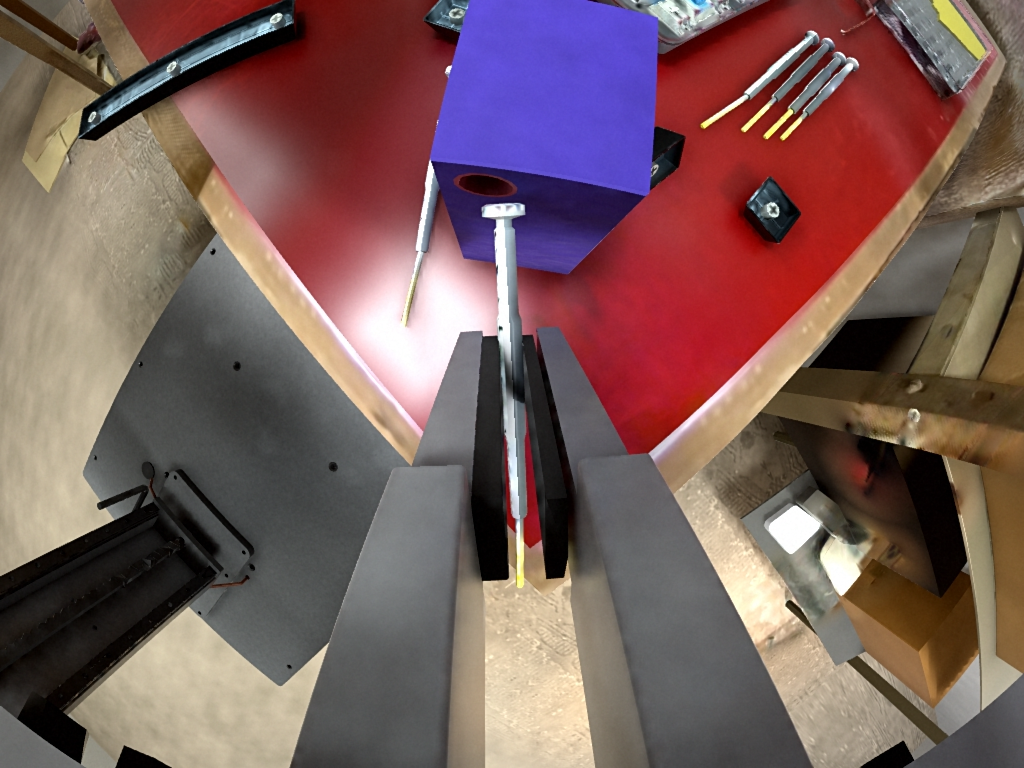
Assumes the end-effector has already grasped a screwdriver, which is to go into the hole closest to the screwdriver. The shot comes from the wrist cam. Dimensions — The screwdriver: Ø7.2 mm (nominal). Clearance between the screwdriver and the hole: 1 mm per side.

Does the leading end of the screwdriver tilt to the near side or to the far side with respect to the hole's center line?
near side
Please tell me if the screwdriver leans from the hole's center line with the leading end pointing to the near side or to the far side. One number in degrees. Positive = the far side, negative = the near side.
-18
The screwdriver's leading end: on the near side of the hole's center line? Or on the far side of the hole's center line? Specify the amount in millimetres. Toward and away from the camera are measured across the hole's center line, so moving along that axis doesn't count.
0.0 mm
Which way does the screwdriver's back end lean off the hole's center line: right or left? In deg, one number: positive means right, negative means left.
12
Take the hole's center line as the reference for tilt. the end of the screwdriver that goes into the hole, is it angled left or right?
left
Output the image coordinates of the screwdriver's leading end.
(503, 203)
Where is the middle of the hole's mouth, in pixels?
(485, 185)
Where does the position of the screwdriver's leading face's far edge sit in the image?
(501, 203)
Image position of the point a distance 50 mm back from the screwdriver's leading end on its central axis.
(515, 466)
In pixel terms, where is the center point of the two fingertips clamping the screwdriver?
(511, 364)
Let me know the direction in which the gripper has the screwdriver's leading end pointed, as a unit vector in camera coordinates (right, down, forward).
[-0.04, -0.92, -0.39]
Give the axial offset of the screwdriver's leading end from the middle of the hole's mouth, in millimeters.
2.7 mm
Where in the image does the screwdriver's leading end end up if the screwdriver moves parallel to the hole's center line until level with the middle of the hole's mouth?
(505, 188)
